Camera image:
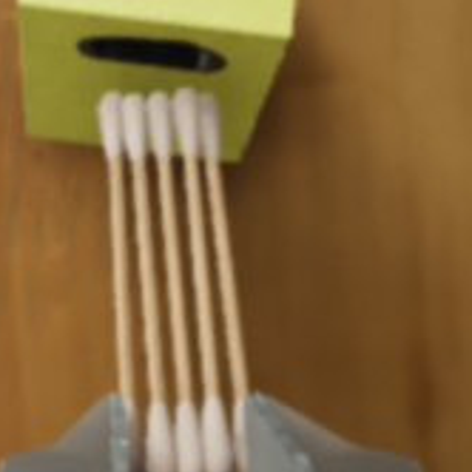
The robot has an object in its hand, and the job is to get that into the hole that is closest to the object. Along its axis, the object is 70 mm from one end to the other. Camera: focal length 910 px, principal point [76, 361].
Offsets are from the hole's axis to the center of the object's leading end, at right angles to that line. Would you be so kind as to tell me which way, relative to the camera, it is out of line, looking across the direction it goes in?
Away from the camera

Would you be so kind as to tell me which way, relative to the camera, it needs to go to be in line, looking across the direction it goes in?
Toward the camera

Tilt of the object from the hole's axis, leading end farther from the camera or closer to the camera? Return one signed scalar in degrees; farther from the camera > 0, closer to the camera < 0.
8

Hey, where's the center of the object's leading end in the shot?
[157, 91]

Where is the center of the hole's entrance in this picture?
[152, 51]

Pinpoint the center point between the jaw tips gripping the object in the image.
[179, 411]

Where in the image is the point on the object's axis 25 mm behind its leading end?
[168, 218]

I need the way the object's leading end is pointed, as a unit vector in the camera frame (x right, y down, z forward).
[-0.03, -0.92, 0.39]

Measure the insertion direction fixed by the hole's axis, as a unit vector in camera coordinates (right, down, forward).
[0.13, -0.96, 0.25]

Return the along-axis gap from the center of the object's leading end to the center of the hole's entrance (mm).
6.6

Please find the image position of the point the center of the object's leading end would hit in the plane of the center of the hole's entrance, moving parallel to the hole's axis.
[161, 57]
